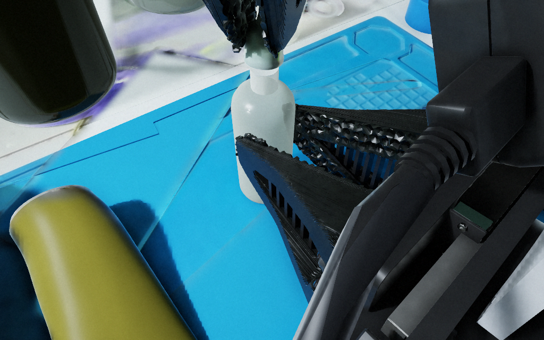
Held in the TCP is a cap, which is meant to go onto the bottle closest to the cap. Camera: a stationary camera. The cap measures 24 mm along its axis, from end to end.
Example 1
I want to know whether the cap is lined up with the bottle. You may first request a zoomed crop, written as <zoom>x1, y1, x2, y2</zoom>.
<zoom>220, 20, 320, 120</zoom>
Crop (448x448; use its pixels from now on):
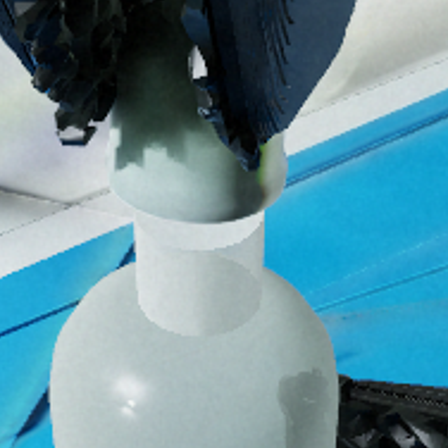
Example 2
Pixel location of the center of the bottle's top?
[199, 208]
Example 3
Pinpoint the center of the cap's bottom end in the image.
[196, 174]
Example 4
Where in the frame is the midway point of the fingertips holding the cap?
[189, 84]
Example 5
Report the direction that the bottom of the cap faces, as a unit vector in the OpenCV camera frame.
[-0.04, 0.68, 0.73]
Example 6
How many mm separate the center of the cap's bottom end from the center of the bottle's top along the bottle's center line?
3.2 mm
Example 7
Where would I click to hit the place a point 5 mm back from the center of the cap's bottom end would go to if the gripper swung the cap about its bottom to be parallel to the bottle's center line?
[195, 121]
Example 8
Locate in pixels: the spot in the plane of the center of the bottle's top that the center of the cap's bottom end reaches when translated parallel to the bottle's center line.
[196, 207]
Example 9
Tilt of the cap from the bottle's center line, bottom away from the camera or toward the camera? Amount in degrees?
toward, 6°
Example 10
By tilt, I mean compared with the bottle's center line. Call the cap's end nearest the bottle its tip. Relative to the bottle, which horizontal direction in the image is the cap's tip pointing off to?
Left
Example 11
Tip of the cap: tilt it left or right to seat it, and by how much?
Right by 2°
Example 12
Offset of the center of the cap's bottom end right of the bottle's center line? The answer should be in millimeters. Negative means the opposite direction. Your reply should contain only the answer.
-0.2
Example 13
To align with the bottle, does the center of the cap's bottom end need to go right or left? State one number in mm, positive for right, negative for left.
0.2
